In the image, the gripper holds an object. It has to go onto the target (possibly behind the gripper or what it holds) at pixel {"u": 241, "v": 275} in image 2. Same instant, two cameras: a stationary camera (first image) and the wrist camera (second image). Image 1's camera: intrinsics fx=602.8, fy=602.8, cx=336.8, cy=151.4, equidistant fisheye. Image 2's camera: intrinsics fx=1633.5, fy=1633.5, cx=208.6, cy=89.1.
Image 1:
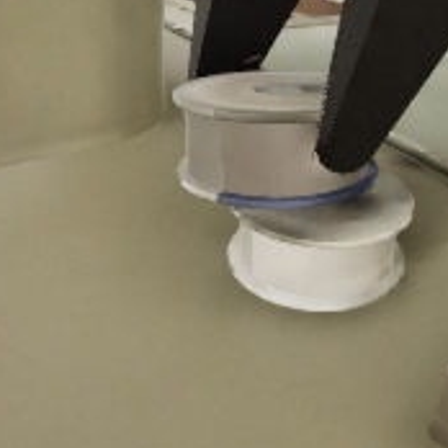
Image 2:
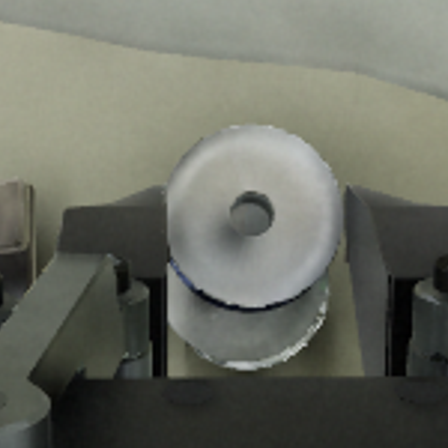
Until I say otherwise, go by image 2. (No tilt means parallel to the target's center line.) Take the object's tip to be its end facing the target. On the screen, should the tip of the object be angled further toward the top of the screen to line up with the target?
No

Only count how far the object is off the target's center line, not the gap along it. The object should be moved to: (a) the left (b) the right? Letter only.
a

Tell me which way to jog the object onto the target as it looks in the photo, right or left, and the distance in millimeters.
Left, 1.4 millimeters

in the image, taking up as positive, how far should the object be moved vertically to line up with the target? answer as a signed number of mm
-6.8 mm

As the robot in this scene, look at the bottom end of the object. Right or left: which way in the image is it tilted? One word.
left

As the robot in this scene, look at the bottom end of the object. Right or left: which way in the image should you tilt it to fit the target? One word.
right

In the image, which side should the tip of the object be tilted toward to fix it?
Right
